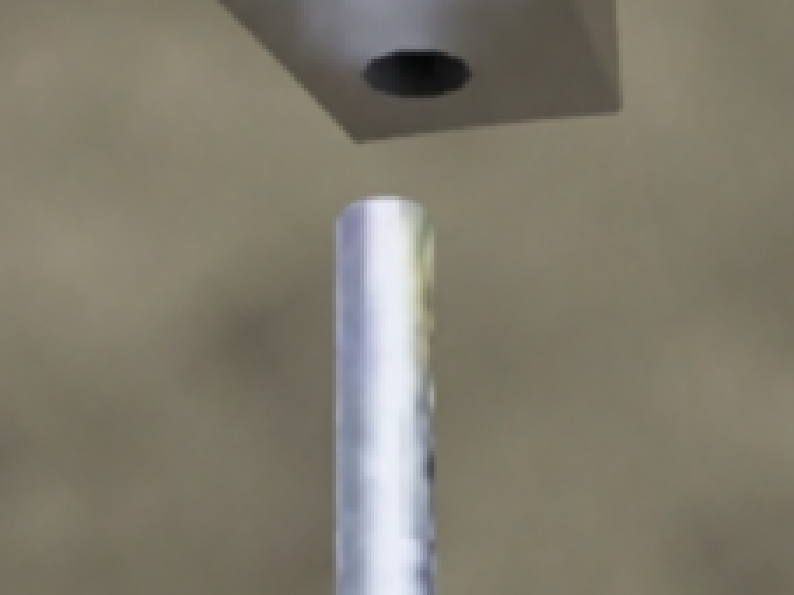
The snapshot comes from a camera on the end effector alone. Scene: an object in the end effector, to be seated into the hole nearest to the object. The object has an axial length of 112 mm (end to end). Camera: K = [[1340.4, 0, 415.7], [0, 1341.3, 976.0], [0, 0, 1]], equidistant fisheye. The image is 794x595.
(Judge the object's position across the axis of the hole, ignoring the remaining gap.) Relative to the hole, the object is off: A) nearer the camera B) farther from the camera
B
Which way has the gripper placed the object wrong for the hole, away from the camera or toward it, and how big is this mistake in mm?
Away from the camera, 3.9 mm.
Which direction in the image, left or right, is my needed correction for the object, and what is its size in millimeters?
Right, 2.2 mm
